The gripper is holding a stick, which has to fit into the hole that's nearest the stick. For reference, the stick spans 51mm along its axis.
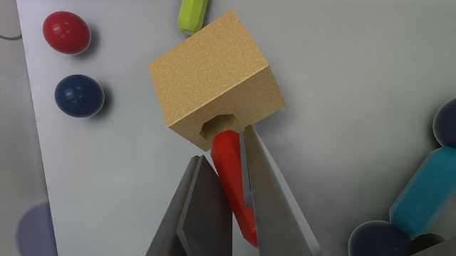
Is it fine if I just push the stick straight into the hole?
No. Tilt the stick's rear end 4° towards the camera, pivoting on its leading end. Move the stick 3.9 mm towards the camera. Then guide it straight in.

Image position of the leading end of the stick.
(223, 136)

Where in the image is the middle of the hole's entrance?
(219, 127)

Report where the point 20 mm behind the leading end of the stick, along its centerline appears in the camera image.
(240, 174)

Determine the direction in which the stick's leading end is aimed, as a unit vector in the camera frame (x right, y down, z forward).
[-0.37, -0.80, 0.46]

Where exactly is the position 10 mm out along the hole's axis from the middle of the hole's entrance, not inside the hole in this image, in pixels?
(227, 144)

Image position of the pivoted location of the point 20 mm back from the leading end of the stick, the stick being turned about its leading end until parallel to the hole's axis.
(240, 173)

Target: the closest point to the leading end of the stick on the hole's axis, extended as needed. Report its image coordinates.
(221, 132)

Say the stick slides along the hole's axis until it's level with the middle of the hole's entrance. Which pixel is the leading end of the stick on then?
(221, 131)
